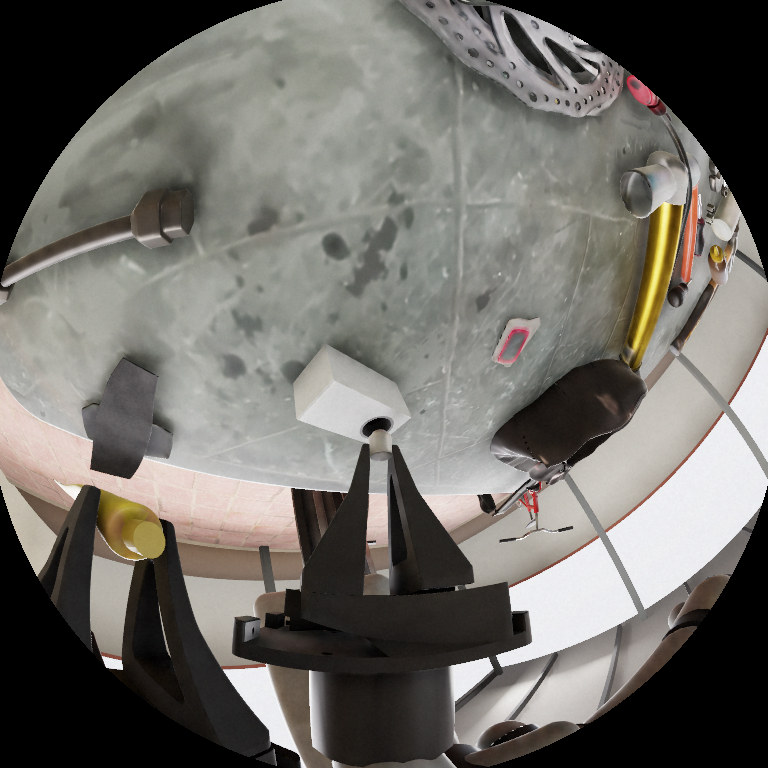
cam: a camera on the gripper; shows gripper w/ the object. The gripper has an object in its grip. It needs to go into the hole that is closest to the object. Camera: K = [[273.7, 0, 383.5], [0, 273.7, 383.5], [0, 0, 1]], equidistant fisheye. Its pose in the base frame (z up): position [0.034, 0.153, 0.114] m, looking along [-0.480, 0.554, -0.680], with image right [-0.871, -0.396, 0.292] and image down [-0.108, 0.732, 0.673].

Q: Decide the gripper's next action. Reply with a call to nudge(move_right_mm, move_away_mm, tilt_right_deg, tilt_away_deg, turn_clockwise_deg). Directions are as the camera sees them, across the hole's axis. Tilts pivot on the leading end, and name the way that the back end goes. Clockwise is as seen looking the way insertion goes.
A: nudge(-0.3, 0.4, 12, -1, 0)

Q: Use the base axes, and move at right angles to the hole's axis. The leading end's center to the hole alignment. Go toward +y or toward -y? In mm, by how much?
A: 0 mm

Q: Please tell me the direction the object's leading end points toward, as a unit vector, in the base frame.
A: [-0.16, -0.13, -0.98]

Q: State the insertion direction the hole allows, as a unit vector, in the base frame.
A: [0.00, 0.00, -1.00]

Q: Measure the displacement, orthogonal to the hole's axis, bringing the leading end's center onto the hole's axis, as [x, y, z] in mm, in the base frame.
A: [0.0, 0.5, 0.0]

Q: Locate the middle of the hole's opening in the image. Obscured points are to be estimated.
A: (376, 427)

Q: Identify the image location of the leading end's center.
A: (379, 432)

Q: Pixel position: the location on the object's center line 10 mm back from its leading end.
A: (380, 449)

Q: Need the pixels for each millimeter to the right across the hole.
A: 1.8

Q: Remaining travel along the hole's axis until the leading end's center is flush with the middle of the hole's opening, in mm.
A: 4 mm

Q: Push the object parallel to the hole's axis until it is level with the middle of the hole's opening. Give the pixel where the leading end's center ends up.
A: (377, 427)
